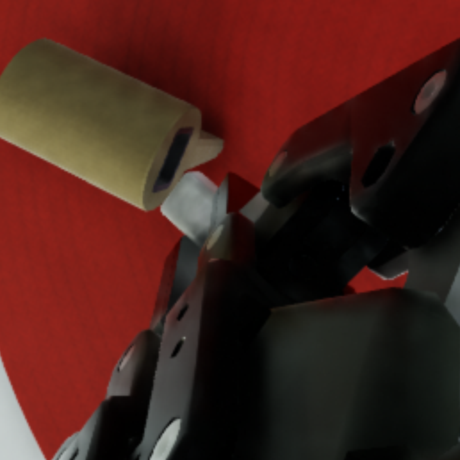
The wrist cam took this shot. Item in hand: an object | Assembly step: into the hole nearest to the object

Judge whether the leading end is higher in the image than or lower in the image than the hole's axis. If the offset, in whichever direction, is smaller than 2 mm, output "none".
Lower
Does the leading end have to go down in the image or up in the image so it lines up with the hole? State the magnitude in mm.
Up, 5.8 mm
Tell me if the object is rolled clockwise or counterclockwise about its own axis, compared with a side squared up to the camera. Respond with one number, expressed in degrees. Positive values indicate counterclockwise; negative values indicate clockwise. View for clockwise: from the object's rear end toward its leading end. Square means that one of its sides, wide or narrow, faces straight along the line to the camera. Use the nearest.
+17
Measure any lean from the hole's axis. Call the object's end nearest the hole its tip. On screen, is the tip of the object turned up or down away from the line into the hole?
up
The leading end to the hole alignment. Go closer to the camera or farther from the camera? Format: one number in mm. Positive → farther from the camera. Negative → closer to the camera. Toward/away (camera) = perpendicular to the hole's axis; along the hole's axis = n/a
+0.6
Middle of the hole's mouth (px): (173, 159)
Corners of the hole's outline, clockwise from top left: (177, 134), (191, 132), (170, 182), (154, 187)
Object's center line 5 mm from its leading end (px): (193, 202)
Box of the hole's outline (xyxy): [154, 132, 191, 187]
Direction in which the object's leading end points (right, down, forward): [-0.76, -0.58, 0.30]
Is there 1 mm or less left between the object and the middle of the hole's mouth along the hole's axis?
No
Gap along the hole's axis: 4.6 mm
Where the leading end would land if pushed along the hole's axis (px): (161, 180)
